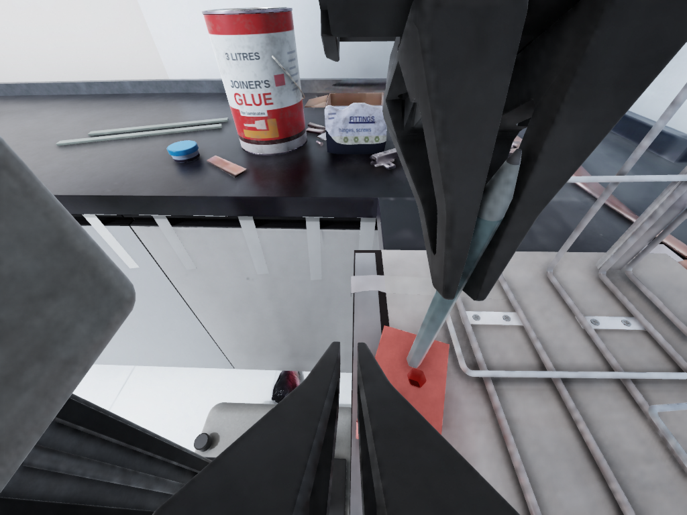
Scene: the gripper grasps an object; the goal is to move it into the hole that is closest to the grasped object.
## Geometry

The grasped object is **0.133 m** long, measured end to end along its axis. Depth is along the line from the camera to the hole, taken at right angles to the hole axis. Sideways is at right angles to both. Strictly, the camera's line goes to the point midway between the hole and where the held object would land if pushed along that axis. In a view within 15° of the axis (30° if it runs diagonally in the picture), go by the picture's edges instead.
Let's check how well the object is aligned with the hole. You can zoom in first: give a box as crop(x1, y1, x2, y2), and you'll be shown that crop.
crop(350, 310, 450, 410)
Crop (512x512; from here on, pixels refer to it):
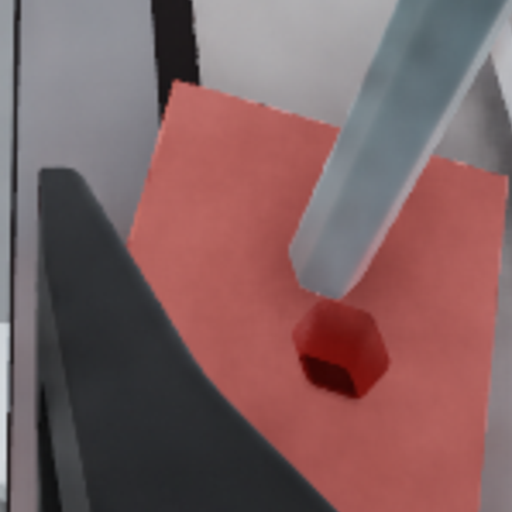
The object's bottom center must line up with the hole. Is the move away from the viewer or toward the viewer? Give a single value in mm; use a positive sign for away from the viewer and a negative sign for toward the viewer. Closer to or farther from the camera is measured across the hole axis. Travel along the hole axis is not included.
-4.2
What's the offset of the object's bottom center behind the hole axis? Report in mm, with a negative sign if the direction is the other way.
4.2
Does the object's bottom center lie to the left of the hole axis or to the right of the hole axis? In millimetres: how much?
Left, 5.0 mm
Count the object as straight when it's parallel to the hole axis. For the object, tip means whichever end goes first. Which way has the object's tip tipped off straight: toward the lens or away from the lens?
Away from the lens, by 3°.
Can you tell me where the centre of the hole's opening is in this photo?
(340, 347)
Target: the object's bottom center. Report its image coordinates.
(324, 263)
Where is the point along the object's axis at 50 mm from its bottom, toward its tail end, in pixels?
(426, 60)
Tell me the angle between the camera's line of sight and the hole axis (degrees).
25°
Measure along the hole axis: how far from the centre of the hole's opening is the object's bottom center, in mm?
9.3 mm
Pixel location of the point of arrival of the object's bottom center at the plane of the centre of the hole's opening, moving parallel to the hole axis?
(312, 297)
